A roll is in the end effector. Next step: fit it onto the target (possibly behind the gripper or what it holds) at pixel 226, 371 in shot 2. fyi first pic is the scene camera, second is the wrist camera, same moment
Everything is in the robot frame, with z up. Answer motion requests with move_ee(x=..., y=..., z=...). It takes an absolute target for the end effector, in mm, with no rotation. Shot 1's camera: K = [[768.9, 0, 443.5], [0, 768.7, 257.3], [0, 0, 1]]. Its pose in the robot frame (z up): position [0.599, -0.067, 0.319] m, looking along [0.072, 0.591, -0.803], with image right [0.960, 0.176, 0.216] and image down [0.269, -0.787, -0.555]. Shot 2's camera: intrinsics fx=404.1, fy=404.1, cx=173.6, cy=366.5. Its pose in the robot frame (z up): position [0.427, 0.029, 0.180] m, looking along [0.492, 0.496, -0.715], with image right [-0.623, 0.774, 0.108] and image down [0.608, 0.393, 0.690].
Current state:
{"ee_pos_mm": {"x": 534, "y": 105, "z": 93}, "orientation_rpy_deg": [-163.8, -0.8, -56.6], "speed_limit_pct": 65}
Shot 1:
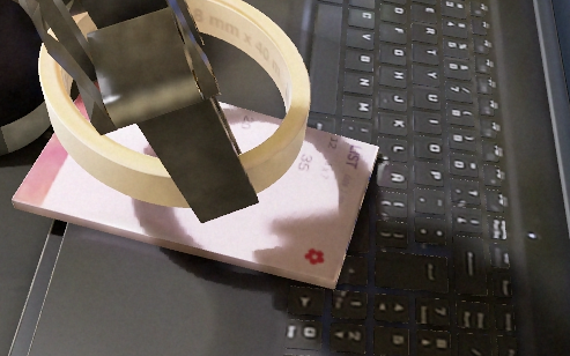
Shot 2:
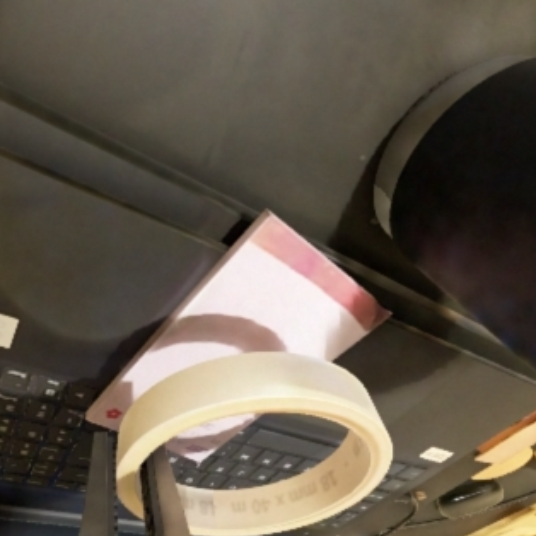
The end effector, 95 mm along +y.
move_ee(x=534, y=200, z=93)
